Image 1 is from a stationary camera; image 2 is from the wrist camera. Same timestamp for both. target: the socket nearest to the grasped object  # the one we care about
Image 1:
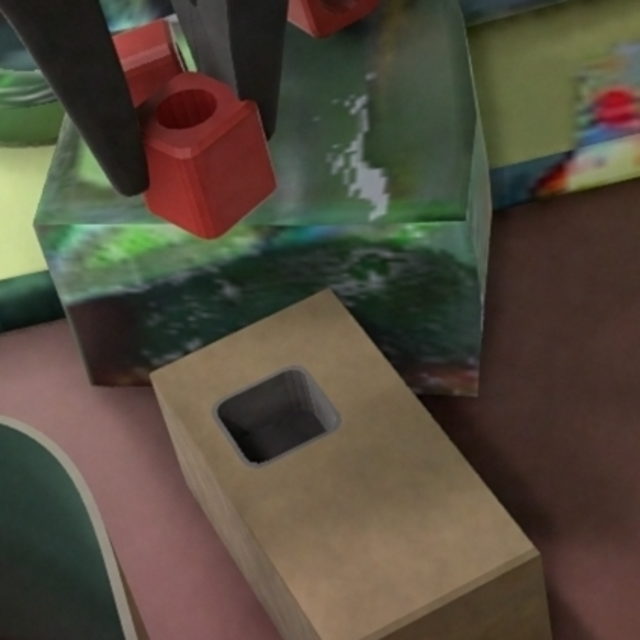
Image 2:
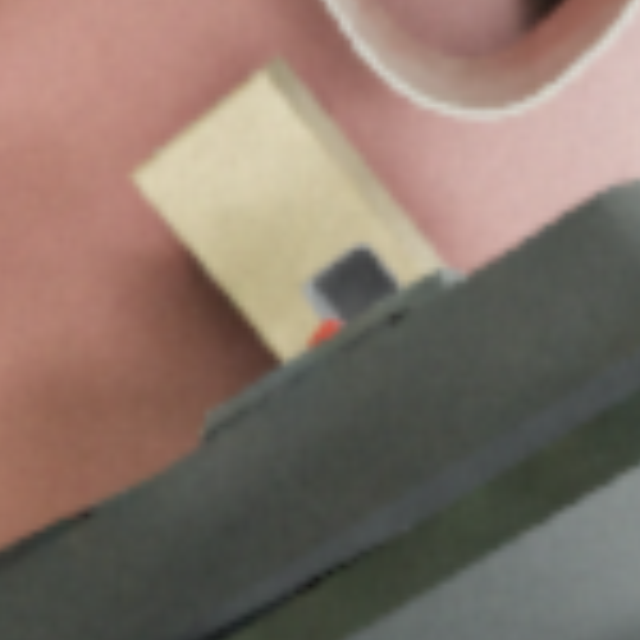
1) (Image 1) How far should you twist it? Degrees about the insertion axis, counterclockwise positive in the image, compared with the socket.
-21

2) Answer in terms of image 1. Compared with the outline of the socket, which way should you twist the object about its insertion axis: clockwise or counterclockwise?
Twist it clockwise.
